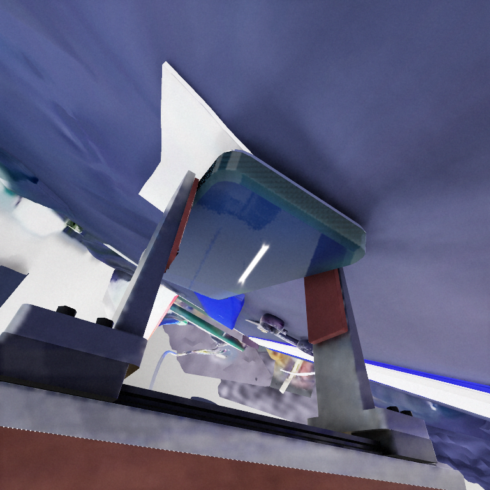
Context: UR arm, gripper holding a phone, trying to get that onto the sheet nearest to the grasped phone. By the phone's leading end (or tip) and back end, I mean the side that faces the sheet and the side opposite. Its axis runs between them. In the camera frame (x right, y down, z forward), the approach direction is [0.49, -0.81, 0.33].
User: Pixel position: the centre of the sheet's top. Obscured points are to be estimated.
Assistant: [207, 206]
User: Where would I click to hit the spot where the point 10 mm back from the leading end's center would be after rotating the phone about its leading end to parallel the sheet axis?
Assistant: [216, 258]
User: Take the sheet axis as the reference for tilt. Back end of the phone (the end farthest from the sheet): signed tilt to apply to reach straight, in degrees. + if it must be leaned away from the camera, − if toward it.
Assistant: 9°
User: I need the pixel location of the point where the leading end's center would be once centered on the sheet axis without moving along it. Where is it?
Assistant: [190, 230]
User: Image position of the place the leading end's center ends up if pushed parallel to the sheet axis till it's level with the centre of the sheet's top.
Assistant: [241, 219]
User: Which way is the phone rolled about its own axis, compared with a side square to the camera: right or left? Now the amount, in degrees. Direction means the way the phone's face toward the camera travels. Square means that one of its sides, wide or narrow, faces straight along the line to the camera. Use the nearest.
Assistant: Right, 20°
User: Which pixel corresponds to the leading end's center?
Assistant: [224, 245]
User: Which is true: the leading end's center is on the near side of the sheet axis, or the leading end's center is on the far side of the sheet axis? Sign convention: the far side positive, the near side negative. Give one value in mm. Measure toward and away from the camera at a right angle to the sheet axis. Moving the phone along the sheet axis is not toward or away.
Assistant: -14.1
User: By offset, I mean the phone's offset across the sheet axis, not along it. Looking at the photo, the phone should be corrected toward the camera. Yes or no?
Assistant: No
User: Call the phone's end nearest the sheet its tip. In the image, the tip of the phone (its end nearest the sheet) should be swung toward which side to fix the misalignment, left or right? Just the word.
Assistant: right
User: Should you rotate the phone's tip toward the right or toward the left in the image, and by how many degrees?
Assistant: Toward the right, 12°
